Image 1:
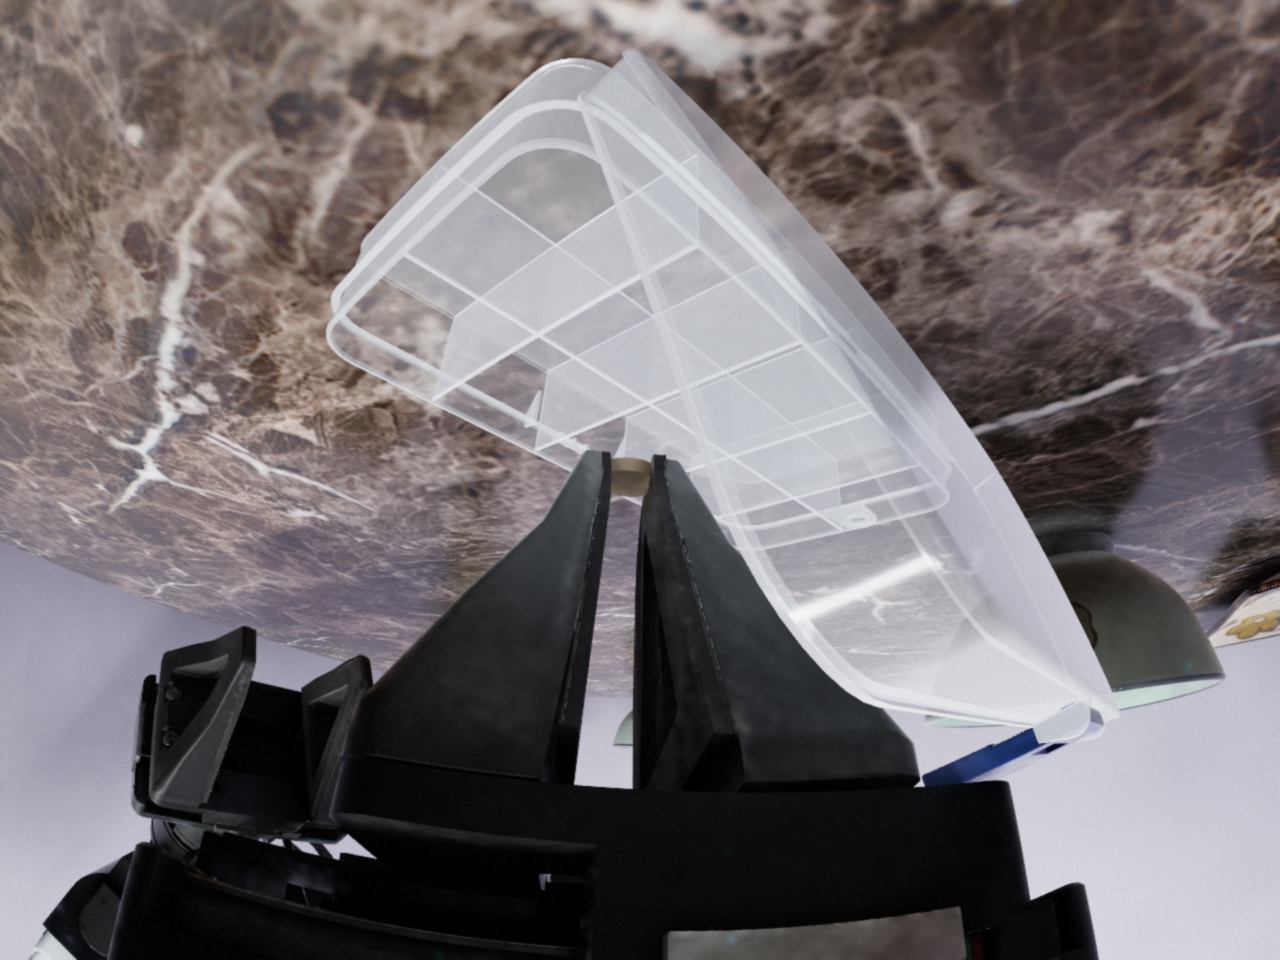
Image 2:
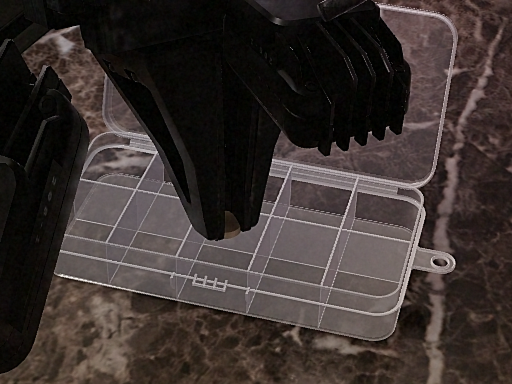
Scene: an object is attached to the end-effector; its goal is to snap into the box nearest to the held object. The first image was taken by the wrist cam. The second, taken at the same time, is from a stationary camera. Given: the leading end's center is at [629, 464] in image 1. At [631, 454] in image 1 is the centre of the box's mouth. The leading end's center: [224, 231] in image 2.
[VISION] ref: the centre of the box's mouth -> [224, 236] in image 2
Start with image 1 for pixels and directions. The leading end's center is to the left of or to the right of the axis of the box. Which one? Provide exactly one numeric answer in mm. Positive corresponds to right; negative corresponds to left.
0
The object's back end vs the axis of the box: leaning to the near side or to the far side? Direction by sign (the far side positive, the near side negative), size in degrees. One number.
-1
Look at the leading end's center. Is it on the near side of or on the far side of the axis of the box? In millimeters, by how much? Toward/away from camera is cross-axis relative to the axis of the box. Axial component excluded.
0 mm
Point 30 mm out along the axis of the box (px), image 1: [620, 600]
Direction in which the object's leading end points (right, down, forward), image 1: [0.06, -0.90, 0.43]
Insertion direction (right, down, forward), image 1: [0.06, -0.91, 0.42]
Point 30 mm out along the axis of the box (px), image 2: [225, 166]
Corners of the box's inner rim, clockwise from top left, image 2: [203, 203], [269, 215], [246, 270], [177, 256]
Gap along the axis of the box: 2 mm
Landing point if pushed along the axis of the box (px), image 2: [224, 236]
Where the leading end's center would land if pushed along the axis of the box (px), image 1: [630, 454]
